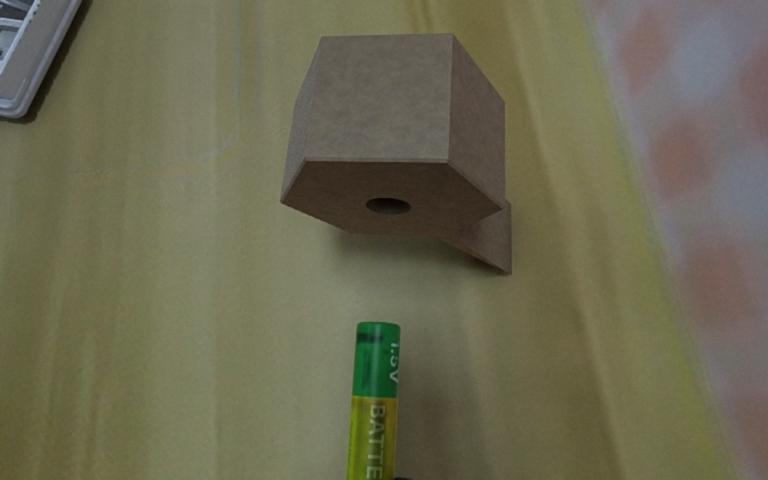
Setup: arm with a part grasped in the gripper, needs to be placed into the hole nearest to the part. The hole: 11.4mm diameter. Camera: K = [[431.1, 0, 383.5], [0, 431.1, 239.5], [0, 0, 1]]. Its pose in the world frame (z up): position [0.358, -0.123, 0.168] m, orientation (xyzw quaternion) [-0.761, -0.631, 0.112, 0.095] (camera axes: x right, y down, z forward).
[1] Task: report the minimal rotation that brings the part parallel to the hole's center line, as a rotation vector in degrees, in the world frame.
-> [0, 1, -1]
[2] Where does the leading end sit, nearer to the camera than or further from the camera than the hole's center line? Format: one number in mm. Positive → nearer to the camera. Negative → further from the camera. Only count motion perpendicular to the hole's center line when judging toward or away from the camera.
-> -2.9
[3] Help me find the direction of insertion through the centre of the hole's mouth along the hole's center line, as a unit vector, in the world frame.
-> [-0.97, 0.25, 0.00]
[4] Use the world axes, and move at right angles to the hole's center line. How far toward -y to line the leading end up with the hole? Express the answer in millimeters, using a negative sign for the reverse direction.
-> -0.3
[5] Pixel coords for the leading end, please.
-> [378, 323]
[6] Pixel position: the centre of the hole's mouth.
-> [388, 206]
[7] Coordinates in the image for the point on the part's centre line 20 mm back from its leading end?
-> [373, 415]
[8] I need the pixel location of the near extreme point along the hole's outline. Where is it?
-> [389, 197]
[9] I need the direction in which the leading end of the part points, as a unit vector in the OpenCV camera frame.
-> [0.05, -0.95, 0.30]
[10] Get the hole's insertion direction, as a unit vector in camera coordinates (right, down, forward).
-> [0.08, -0.96, 0.28]
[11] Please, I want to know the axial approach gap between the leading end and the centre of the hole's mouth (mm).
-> 28.5
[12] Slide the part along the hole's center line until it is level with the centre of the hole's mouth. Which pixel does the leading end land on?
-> [387, 210]
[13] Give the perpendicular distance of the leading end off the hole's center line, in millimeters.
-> 2.9
